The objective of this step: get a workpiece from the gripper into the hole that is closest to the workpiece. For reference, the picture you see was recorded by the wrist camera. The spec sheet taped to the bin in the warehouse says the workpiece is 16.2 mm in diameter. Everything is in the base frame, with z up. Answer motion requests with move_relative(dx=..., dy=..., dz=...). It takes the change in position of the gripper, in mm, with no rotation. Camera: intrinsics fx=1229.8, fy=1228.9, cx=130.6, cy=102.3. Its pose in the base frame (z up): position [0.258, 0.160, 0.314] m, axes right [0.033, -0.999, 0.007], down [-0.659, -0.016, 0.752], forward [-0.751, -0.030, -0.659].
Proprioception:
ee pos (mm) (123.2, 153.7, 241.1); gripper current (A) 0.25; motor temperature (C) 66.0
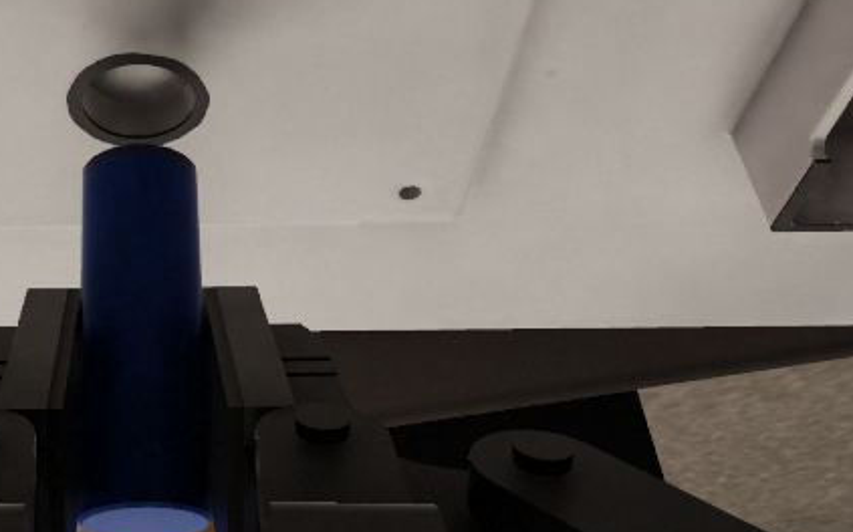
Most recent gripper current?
0.25 A
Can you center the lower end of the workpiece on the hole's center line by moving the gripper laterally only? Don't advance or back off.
move_relative(dx=-3.1, dy=-0.1, dz=0.0)
